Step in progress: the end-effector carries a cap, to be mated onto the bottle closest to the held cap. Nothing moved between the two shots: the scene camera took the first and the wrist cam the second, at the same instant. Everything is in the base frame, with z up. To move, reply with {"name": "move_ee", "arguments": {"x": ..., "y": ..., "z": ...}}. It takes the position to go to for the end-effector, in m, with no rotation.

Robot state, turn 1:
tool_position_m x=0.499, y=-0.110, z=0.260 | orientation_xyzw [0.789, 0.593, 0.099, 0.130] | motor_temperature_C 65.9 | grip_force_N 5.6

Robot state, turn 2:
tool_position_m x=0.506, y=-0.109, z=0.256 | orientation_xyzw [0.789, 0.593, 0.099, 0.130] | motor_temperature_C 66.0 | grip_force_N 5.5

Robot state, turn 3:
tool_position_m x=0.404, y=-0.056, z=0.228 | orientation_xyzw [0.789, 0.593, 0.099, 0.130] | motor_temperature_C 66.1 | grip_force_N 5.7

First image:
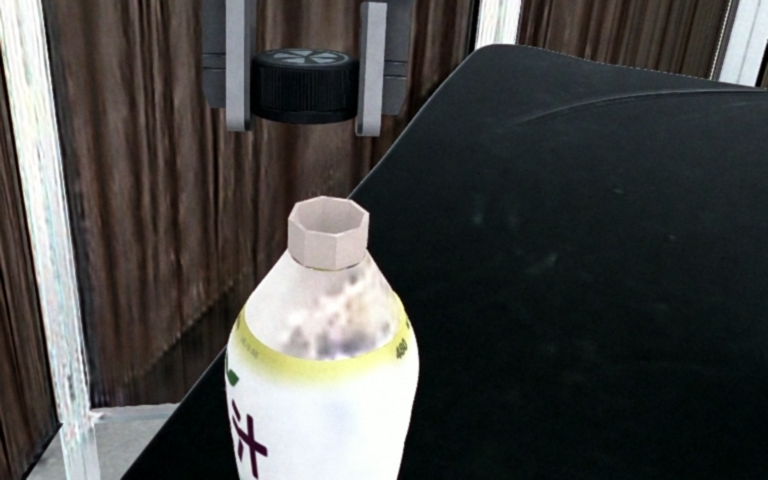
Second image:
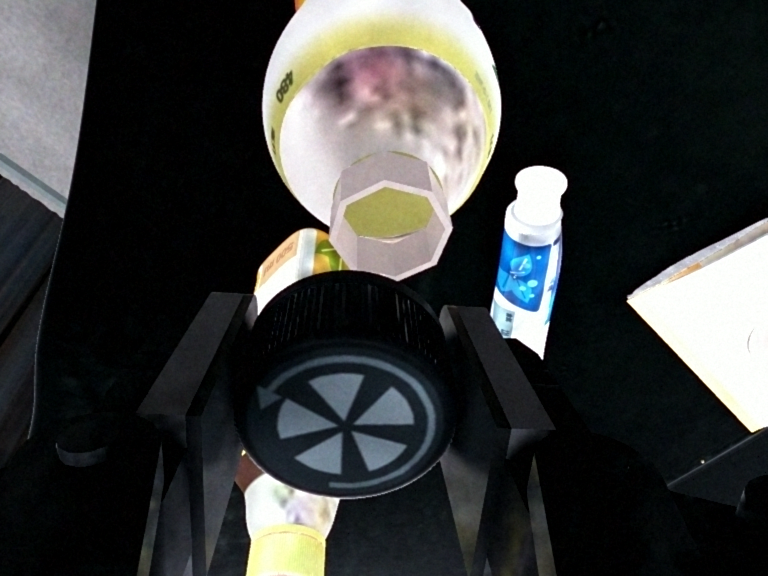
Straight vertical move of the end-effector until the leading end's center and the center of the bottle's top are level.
{"name": "move_ee", "arguments": {"x": 0.404, "y": -0.056, "z": 0.193}}

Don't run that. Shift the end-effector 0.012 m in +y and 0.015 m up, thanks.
{"name": "move_ee", "arguments": {"x": 0.404, "y": -0.044, "z": 0.243}}
